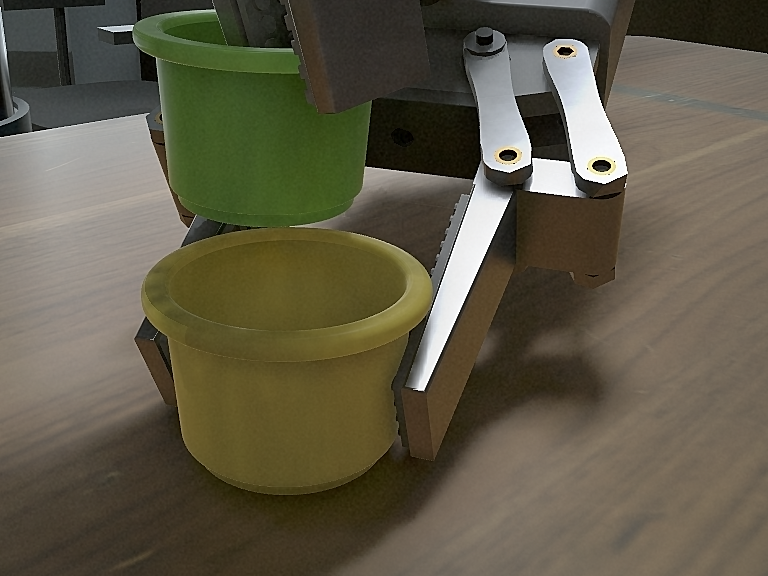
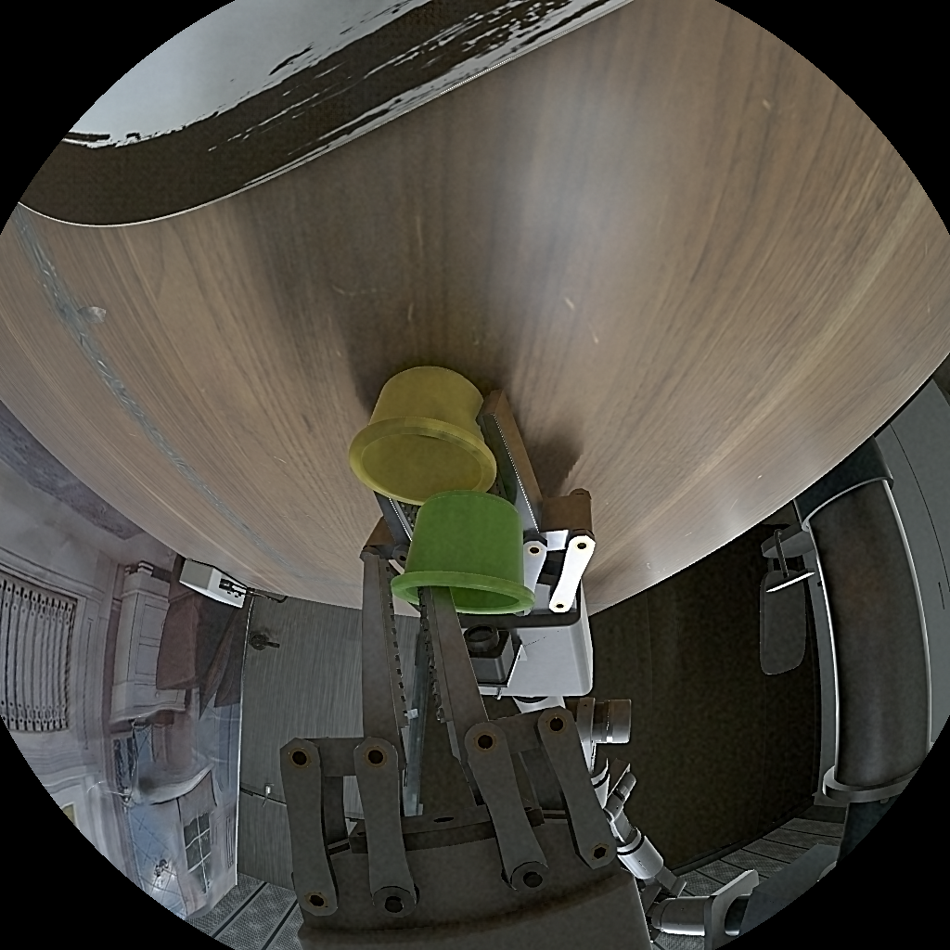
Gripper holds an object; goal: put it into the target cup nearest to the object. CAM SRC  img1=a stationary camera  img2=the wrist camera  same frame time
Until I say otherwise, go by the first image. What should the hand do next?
Move the object 4 mm to the right and 23 mm nearer to the camera. Then push it straight in.
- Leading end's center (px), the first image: [267, 196]
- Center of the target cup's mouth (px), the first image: [288, 276]
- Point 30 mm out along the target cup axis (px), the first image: [287, 120]
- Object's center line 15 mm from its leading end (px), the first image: [267, 125]
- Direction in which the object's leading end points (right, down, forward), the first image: [-0.06, 0.91, 0.42]
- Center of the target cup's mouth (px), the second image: [420, 473]
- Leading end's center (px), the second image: [470, 512]
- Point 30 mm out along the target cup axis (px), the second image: [409, 550]
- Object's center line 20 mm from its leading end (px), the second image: [465, 562]
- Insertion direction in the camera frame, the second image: [0.06, -0.85, 0.52]
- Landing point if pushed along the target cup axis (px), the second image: [472, 493]
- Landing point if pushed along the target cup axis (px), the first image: [267, 234]
